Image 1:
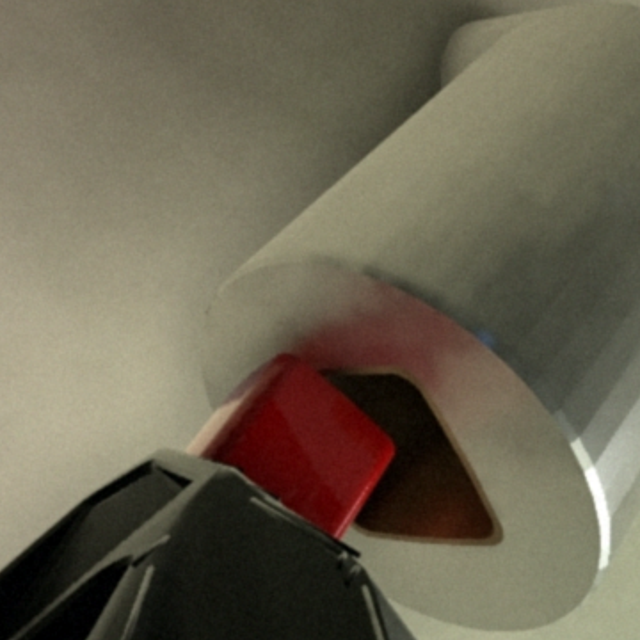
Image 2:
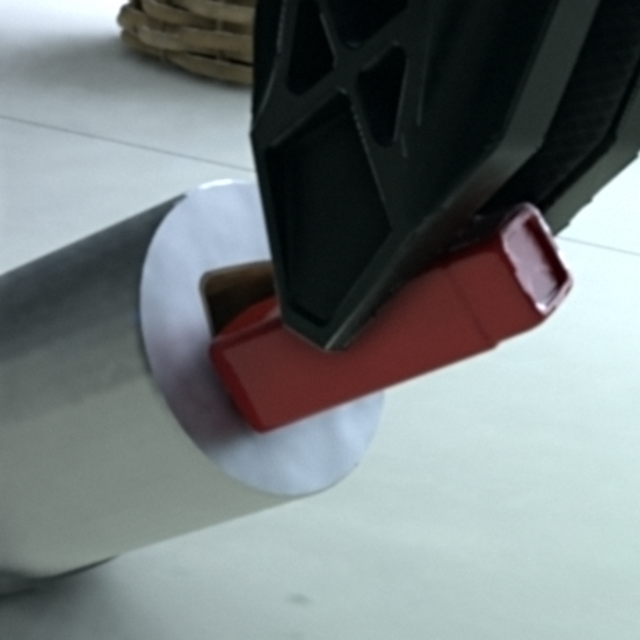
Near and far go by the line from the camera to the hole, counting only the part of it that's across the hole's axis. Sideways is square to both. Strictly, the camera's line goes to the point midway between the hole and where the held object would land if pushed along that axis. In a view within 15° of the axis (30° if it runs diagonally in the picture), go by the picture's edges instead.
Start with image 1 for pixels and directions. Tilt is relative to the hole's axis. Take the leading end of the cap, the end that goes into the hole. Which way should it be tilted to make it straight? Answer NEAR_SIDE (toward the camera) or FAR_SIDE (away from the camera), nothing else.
FAR_SIDE
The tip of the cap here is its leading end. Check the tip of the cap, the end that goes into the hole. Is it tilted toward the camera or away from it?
Toward the camera
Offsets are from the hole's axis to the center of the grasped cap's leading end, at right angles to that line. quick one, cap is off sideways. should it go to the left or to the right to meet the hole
to the right
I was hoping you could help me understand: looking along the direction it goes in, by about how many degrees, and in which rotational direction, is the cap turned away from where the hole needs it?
21° counterclockwise
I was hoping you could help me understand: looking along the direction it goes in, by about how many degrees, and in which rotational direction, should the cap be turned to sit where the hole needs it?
21° clockwise
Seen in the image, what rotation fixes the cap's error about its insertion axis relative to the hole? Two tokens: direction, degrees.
clockwise 21
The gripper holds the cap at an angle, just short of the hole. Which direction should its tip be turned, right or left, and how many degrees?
Right, 6 degrees
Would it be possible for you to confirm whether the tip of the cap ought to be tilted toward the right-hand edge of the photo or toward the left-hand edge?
It ought to be tilted toward the right-hand edge.
